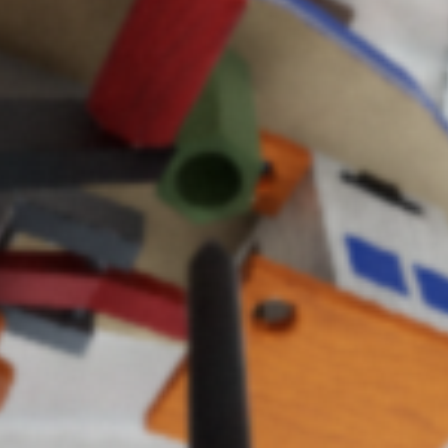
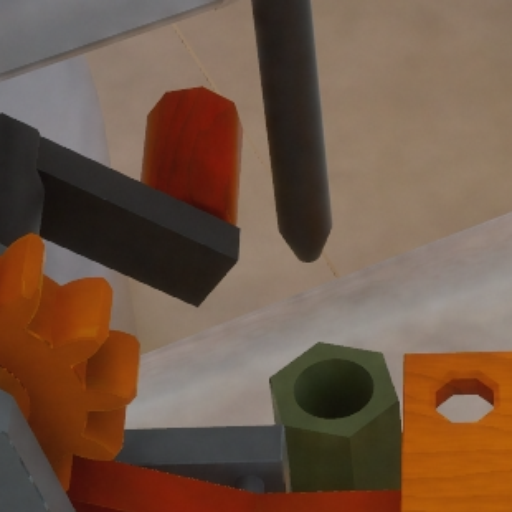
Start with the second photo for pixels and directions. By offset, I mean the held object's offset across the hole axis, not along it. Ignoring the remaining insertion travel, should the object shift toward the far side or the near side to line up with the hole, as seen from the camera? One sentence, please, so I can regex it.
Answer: It should shift toward the near side.
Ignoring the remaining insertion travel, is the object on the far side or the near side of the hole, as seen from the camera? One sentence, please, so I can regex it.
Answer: It is on the far side.
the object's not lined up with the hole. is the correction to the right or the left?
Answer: to the right
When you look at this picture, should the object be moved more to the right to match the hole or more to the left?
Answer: right
